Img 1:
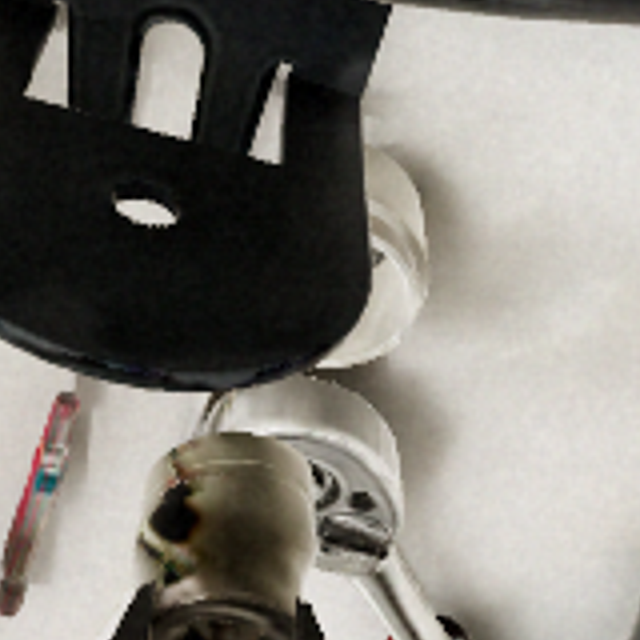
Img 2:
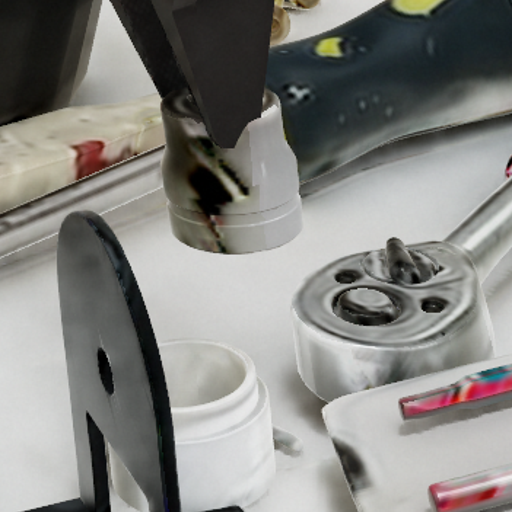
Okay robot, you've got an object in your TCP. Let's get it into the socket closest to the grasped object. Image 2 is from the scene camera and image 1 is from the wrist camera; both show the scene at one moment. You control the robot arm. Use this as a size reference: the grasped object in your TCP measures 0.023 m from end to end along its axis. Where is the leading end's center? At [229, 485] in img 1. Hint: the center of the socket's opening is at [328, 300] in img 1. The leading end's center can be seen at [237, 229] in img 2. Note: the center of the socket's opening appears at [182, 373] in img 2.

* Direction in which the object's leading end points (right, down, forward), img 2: [0.09, 0.88, 0.46]
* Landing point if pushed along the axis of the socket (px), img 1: [243, 324]
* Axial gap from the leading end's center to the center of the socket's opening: 29.1 mm

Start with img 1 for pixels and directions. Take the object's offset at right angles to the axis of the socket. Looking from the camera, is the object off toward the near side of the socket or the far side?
Far side

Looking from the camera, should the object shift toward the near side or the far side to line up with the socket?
Near side

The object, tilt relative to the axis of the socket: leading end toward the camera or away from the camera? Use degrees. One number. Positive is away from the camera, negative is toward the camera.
1
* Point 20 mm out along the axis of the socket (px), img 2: [175, 264]

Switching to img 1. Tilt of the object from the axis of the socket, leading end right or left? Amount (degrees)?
Left, 1 degree
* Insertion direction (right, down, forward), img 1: [0.04, -0.75, 0.67]
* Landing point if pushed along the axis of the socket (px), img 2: [246, 391]
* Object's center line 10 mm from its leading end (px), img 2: [232, 171]
